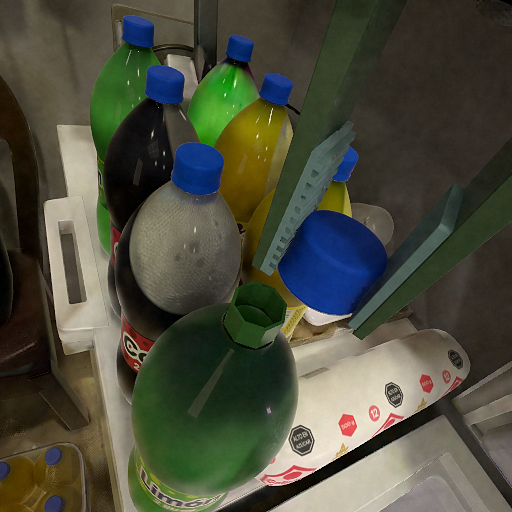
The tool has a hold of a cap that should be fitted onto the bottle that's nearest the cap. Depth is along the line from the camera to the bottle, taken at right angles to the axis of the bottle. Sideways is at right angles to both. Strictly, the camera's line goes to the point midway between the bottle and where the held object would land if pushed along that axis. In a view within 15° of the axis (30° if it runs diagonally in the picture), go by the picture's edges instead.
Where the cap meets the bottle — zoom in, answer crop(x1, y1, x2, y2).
crop(170, 210, 420, 460)
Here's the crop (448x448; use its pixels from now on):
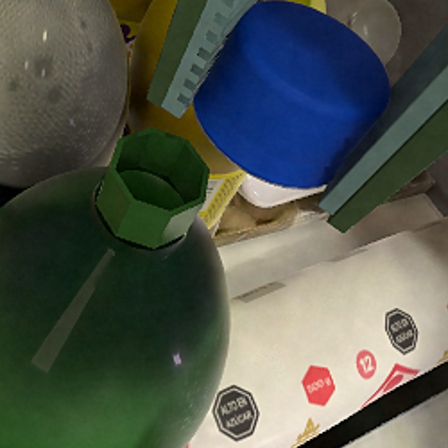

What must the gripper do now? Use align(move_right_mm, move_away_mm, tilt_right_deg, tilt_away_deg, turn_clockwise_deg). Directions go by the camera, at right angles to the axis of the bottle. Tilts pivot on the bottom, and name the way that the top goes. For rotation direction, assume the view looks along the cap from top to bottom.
align(-14.9, 4.5, -2, -4, 0)

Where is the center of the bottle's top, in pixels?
x=160, y=169

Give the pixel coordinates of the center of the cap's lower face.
x=269, y=121

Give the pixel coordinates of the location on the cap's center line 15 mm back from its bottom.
x=308, y=64

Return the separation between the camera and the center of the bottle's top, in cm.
14.8 cm

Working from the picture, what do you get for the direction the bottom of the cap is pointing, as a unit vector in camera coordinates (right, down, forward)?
[-0.33, 0.69, 0.64]

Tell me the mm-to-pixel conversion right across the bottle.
4.2

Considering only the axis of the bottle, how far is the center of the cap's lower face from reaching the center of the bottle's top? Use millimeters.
34.4 mm

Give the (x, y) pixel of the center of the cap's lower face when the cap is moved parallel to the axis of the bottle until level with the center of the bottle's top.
x=209, y=215

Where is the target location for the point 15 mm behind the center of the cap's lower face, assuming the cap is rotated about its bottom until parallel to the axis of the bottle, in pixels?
x=304, y=66
